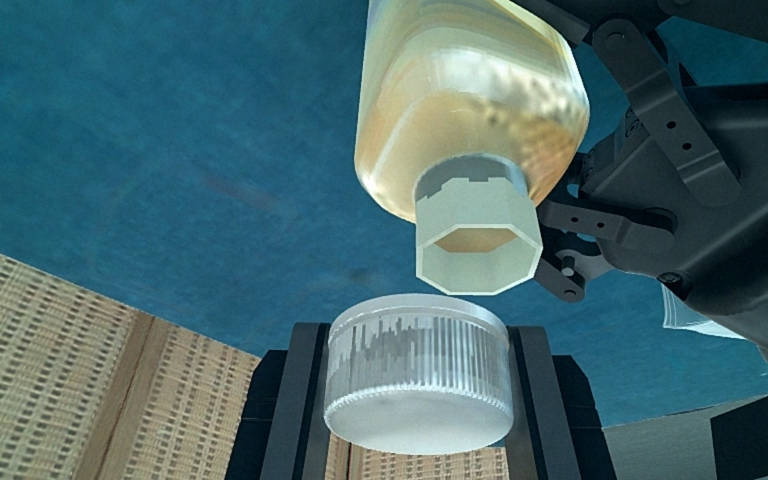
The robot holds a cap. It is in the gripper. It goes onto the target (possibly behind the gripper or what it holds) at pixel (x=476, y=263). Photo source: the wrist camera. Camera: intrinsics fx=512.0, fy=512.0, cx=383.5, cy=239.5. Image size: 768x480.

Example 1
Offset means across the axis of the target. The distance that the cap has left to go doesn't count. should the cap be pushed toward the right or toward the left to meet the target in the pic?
toward the right
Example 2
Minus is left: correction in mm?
14 mm
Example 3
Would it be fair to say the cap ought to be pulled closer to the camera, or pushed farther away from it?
pushed
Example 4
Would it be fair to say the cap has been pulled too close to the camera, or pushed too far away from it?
pulled
